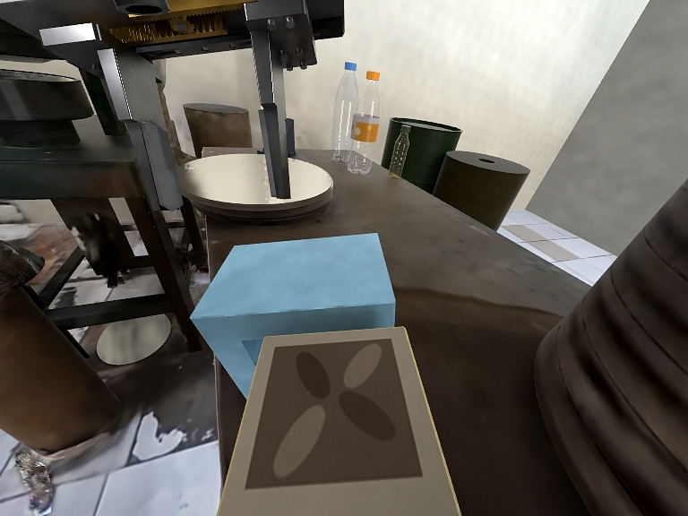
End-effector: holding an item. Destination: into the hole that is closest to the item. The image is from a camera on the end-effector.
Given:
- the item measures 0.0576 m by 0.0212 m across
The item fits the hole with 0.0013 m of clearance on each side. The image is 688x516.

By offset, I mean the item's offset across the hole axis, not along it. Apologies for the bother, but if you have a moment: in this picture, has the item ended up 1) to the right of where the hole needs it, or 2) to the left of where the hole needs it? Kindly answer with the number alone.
1
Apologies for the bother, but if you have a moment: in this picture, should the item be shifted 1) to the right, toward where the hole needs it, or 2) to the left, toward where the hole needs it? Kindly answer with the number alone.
2
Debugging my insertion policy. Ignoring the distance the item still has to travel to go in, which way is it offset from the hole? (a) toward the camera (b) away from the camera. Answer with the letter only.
a
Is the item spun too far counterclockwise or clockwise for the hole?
Clockwise
